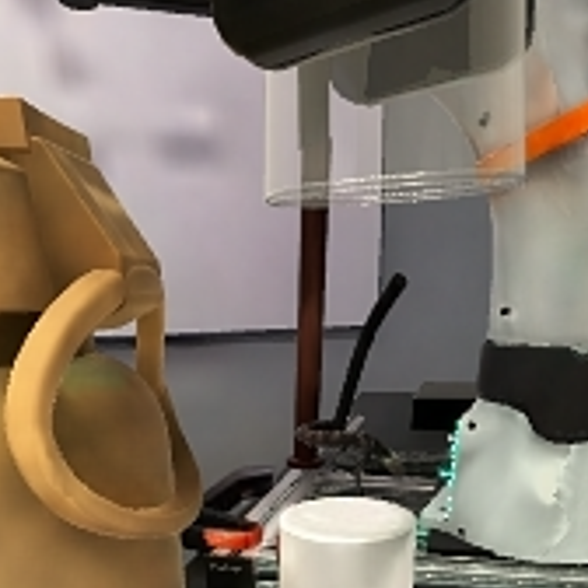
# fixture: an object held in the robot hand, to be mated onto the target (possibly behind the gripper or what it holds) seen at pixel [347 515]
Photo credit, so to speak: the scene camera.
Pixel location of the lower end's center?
(391, 196)

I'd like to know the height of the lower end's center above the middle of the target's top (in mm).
35

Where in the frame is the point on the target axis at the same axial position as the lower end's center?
(351, 194)

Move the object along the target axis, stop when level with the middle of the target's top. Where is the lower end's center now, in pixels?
(380, 509)

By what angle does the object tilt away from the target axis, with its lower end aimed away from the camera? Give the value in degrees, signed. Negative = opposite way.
4

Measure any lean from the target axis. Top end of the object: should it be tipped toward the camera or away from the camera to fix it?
away

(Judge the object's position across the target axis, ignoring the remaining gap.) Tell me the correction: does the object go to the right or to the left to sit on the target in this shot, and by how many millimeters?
To the left, 4 millimeters

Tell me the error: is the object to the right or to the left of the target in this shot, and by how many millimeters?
To the right, 4 millimeters

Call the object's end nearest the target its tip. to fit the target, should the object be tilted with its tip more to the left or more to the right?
left

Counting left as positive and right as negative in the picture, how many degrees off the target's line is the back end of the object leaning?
2°
